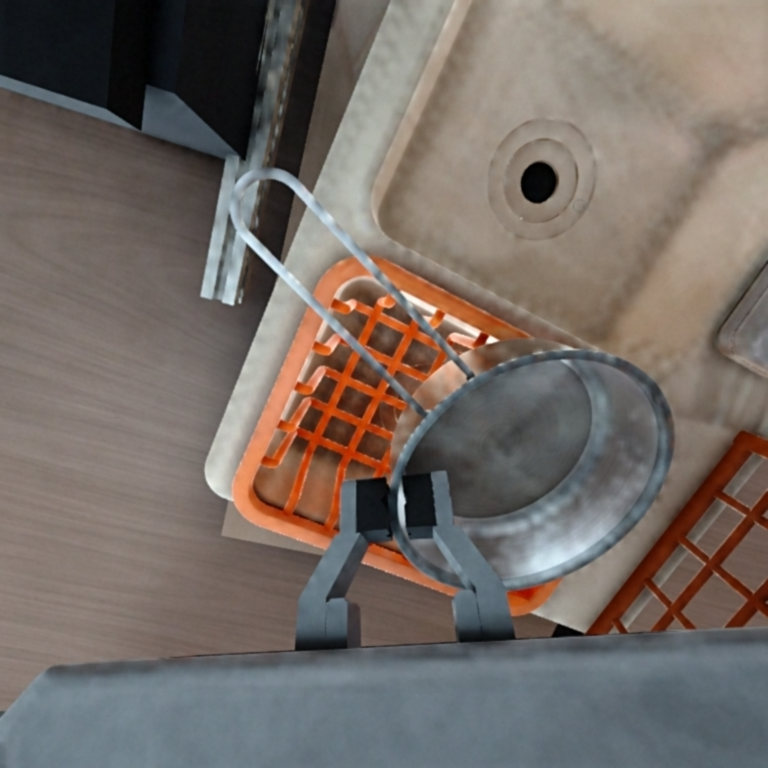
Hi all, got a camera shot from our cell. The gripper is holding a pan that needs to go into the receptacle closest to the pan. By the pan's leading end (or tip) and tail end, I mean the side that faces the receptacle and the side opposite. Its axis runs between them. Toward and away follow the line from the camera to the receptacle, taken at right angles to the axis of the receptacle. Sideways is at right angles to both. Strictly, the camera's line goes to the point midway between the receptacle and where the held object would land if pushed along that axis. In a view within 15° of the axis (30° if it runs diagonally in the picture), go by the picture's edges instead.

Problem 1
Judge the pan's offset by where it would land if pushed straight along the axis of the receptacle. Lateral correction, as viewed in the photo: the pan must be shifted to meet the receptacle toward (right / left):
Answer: Left

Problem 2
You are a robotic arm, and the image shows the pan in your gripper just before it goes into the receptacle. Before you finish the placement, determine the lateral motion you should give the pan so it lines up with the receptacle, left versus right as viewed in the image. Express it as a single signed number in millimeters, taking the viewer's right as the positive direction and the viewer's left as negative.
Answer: -21 mm

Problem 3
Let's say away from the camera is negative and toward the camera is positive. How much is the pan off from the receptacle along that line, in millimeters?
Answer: +3 mm

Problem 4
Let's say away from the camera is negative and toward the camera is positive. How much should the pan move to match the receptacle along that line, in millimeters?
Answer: -3 mm

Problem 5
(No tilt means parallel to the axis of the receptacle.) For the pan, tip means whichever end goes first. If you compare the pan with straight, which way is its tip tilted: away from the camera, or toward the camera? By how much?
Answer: Toward the camera, 10 degrees

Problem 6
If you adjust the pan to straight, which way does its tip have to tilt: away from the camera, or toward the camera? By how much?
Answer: Away from the camera, 10 degrees

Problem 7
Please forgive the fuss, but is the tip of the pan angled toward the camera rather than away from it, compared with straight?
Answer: Yes
